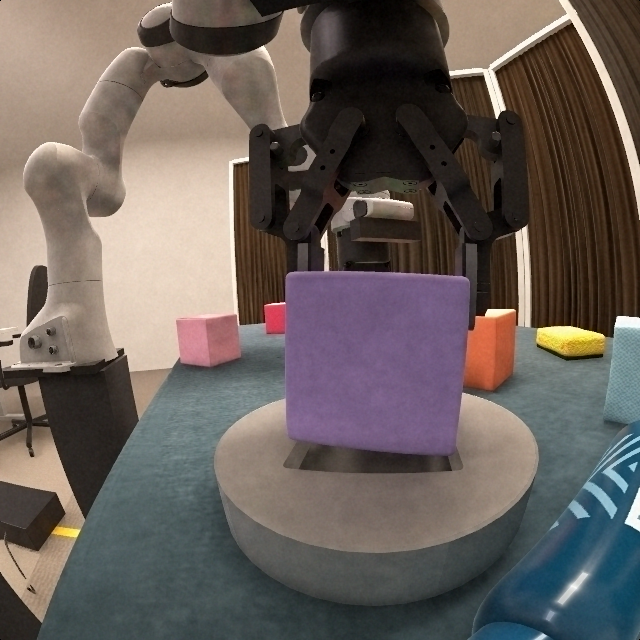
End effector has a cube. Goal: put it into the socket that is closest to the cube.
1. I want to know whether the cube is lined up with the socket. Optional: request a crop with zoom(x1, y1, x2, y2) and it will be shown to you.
zoom(190, 250, 500, 560)
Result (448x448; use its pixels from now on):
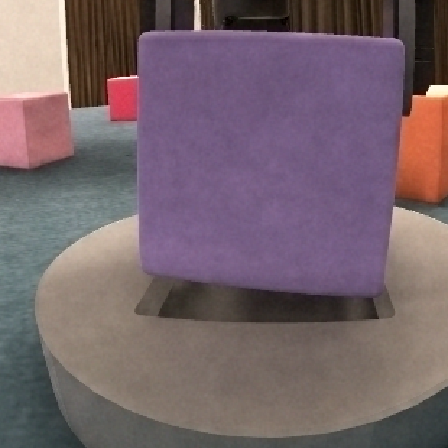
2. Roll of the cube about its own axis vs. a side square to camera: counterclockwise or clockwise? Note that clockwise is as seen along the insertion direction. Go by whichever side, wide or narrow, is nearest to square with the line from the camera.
Clockwise
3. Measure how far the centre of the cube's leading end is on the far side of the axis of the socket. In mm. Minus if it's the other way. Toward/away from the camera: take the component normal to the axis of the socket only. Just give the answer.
+7
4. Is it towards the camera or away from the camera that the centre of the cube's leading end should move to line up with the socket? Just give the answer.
Towards
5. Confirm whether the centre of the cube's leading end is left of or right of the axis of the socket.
Right
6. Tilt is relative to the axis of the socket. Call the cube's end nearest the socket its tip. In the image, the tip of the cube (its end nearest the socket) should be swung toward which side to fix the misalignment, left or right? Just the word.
right
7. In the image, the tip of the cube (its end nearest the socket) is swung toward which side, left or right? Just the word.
left
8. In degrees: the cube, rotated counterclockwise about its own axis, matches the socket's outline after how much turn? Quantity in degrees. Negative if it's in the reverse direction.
+4
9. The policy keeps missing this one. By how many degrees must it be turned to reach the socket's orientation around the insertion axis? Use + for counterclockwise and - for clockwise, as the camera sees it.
4°
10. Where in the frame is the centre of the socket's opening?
(269, 262)
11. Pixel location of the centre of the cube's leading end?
(271, 243)
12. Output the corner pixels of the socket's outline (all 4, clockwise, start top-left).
(186, 222), (360, 221), (399, 318), (131, 314)
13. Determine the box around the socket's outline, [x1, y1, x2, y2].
[131, 221, 399, 318]
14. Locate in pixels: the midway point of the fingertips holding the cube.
(283, 106)
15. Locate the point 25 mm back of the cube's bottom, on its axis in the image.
(276, 174)
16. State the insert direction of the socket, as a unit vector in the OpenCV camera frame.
[0.06, 0.99, 0.10]
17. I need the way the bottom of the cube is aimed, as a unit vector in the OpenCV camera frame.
[-0.01, 0.99, 0.10]
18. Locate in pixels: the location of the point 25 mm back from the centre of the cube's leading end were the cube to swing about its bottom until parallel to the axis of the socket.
(271, 174)
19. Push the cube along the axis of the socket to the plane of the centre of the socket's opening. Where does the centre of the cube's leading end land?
(271, 253)
